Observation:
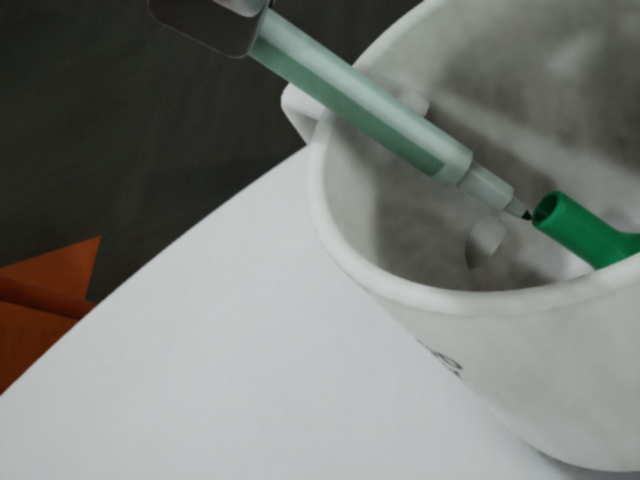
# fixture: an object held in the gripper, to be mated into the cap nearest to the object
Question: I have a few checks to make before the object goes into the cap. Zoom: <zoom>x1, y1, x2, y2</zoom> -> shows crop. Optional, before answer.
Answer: <zoom>410, 120, 610, 320</zoom>
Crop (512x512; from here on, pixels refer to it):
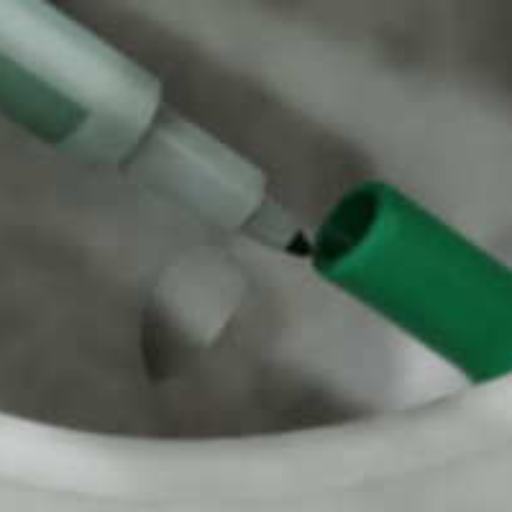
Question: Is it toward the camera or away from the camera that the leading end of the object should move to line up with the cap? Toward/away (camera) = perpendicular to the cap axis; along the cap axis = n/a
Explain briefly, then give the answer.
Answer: Leading end at (310, 253), cap at (348, 226)
Gap along the axis ≈ 2.3 mm
Pushed straight in, it lands at (330, 267)
Its miss has a component of 9.6 px toward the camera
Scale that way ≈ 5.09 px/mm
Offset = 9.6 / 5.09 = 1.9 mm
Answer: Away
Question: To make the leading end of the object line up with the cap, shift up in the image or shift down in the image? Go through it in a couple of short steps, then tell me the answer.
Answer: Leading end at (310, 253), cap at (348, 226)
Gap along the axis ≈ 2.3 mm
Pushed straight in, it lands at (330, 267)
Its miss has a component of 44.1 px down in the image
Scale that way ≈ 11.35 px/mm
Offset = 44.1 / 11.35 = 3.9 mm
Answer: Up
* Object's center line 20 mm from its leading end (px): (136, 134)
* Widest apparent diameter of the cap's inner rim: 81 px
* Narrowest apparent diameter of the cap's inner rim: 36 px
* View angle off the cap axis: 64°
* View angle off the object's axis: 64°
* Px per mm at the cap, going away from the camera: 5.1
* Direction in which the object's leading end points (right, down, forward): [0.82, 0.51, 0.27]
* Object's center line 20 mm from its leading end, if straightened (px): (135, 135)
